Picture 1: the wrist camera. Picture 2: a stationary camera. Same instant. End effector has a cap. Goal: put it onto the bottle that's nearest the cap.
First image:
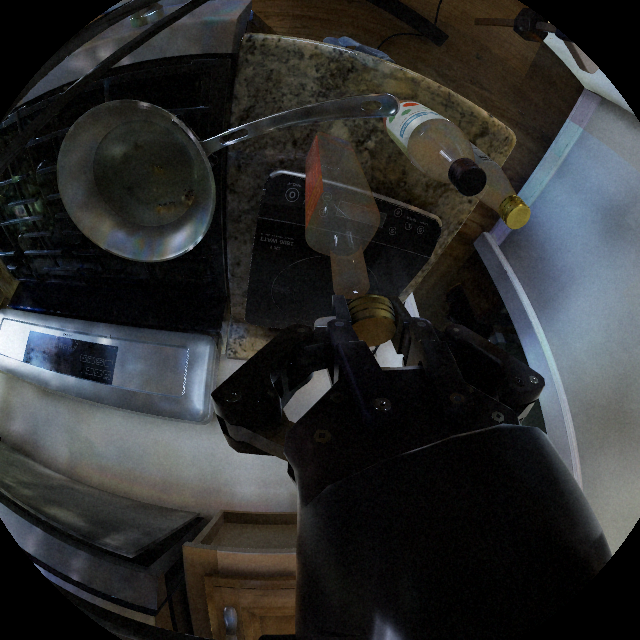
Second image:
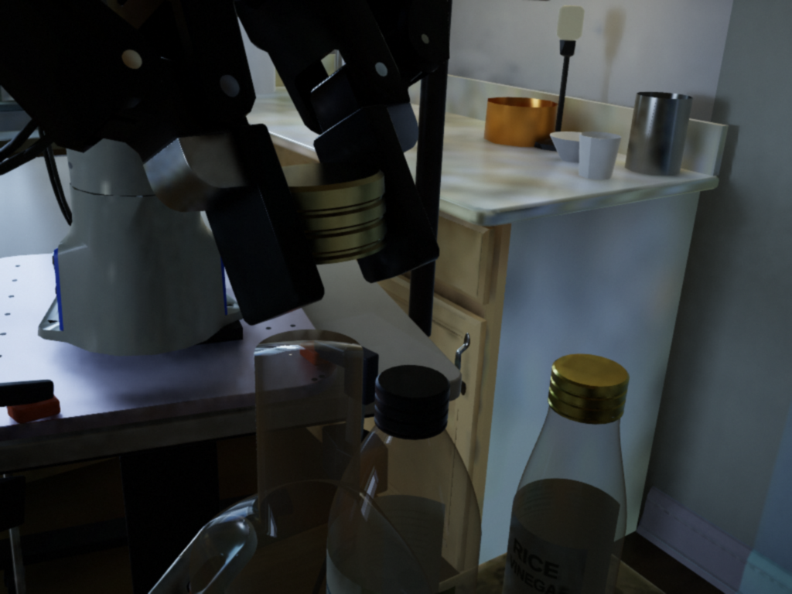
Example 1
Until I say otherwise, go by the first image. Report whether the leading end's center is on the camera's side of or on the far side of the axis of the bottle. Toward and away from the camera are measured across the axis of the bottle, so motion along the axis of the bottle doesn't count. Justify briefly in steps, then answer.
The first image: leading end at [367, 311], bottle at [351, 287]
The second image: leading end at [319, 246], bottle at [309, 351]
Let g be the gap along the axis, d the offset away from the first image's camera, and s the offset to the right in the first image
s ≈ 8.0 mm
In the first image it looks 15.7 mm out along the axis: 0.78 g + 0.63 d - 0.02 s = 15.7
In the second image it looks 23.8 mm out along the axis: 0.9 g - 0.25 d + 0.35 s = 23.8
Solving: g = 22.6 mm, d = -2.8 mm
So: Camera's side

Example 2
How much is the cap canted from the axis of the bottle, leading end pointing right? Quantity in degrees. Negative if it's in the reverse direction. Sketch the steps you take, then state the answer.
Leading end at [367, 311]
10 mm back along its center line: [370, 324]
If it were straight, that would be at [370, 325]
The difference has a component of 0.1 px left
At about 1.68 px/mm, that's 0.1 / 1.68 = 0.1 mm
Its back end leans asin(0.1 / 10) = 1° that way, so its leading end points right
So: 1

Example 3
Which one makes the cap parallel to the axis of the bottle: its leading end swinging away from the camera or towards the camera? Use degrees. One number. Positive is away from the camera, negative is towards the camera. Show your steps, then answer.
If it were straight, the cap would be seen about 57° from end-on
It's seen about 51° from end-on
Its back end leans 57 - 51 = 6° towards the camera, so its leading end points away from the camera
So: -6

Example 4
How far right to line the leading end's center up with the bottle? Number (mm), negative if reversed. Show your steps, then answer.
Leading end at [367, 311], bottle at [351, 287]
Gap along the axis ≈ 22.6 mm
Pushed straight on, it lands at [362, 283]
Its miss has a component of 11.9 px right
Scale that way ≈ 1.49 px/mm
Offset = 11.9 / 1.49 = 8.0 mm
So: -8.0
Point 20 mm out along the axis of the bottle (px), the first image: [355, 312]
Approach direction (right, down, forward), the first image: [-0.04, -0.84, 0.54]
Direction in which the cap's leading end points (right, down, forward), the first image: [-0.01, -0.79, 0.62]
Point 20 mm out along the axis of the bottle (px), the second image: [309, 268]
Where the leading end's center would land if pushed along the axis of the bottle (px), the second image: [319, 336]
